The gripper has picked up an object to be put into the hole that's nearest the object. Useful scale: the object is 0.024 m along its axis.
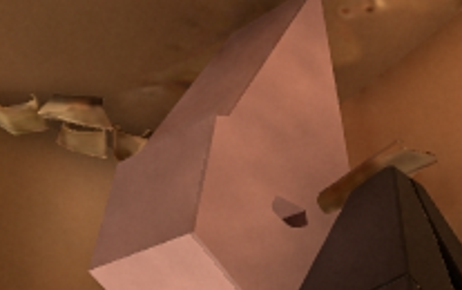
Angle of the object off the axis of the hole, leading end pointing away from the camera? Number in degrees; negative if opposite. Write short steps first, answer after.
If it were straight, the object would be seen about 50° from end-on
It's seen about 69° from end-on
Its back end leans 69 - 50 = 19° away from the camera, so its leading end points towards the camera
Answer: -19
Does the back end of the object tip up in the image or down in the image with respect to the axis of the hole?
Up
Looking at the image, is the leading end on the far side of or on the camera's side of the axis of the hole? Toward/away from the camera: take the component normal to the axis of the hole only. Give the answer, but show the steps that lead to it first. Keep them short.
Leading end at [320, 204], hole at [289, 214]
Gap along the axis ≈ 1.5 mm
Pushed straight in, it lands at [314, 206]
Its miss has a component of 25.8 px away from the camera
Scale that way ≈ 3.62 px/mm
Offset = 25.8 / 3.62 = 7.1 mm
Answer: Far side
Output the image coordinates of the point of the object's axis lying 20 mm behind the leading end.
[413, 158]
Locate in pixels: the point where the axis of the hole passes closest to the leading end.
[295, 212]
